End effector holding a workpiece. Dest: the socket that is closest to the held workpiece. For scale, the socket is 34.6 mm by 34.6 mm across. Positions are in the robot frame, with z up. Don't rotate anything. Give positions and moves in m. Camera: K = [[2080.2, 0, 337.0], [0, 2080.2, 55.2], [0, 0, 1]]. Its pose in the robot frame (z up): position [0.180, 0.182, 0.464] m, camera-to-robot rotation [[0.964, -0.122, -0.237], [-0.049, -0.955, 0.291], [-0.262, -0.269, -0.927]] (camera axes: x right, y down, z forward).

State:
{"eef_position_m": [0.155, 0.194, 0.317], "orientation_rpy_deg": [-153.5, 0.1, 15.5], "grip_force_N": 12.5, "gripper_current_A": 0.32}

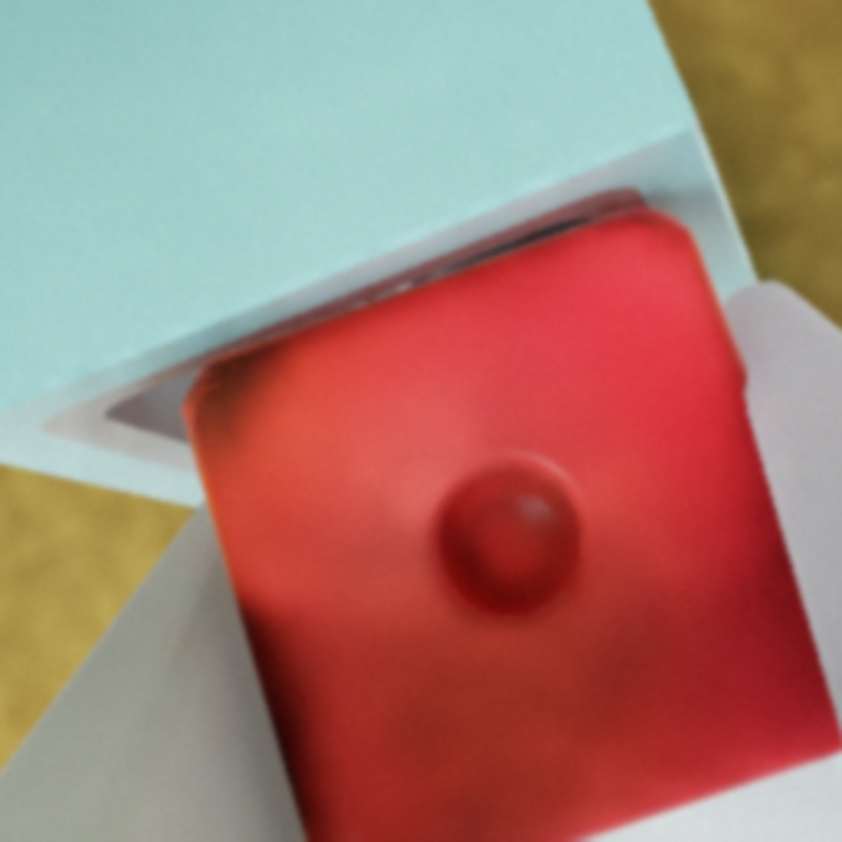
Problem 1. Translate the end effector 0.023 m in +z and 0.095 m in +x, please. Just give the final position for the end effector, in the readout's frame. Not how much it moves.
[0.250, 0.194, 0.340]
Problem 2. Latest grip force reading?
12.5 N
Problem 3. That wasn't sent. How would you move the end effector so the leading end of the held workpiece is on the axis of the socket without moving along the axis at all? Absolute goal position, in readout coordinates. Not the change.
[0.150, 0.193, 0.313]
